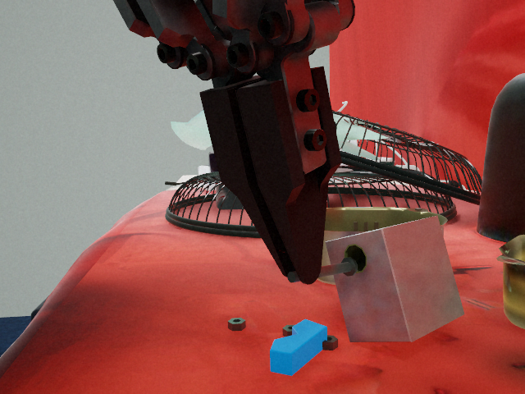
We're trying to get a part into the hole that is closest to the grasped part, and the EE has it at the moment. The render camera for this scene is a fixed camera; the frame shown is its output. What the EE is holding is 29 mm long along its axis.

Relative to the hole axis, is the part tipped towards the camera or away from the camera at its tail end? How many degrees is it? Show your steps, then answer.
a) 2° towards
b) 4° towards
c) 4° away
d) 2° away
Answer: Leading end at [352, 265]
20 mm back along its center line: [311, 273]
If it were straight, that would be at [311, 278]
The difference has a component of 1.8 px towards the camera
At about 2.25 px/mm, that's 1.8 / 2.25 = 0.8 mm
Its tail end leans asin(0.8 / 20) = 2° that way, so its leading end points away from the camera
Final answer: a
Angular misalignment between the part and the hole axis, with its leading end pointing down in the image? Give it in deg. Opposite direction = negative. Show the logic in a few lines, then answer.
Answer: Leading end at [352, 265]
20 mm back along its center line: [311, 273]
If it were straight, that would be at [311, 278]
The difference has a component of 4.6 px up in the image
At about 3.31 px/mm, that's 4.6 / 3.31 = 1.4 mm
Its tail end leans asin(1.4 / 20) = 4° that way, so its leading end points down in the image
Final answer: +4
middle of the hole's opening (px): [355, 258]
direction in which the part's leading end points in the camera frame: [0.75, -0.02, 0.66]
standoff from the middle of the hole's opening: 1.7 mm
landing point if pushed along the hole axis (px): [355, 265]
